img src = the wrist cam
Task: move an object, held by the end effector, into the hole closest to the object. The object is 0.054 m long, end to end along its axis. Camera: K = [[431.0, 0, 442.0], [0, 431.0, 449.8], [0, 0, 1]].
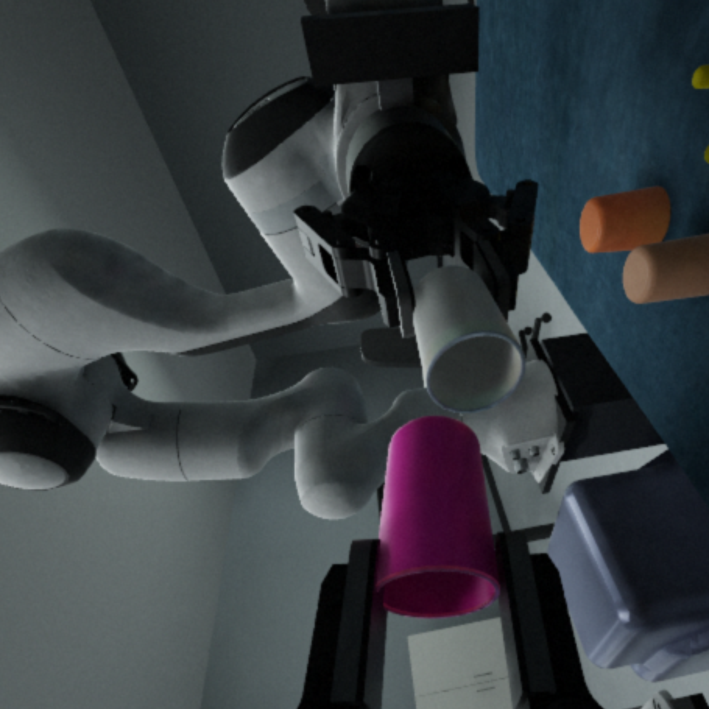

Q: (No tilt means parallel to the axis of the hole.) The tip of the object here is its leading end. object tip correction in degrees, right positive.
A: -9
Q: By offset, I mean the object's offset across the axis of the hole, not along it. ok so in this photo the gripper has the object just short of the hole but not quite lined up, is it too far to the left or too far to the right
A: too far to the left
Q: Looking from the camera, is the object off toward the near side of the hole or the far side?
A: Far side
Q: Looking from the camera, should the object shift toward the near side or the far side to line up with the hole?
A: Near side
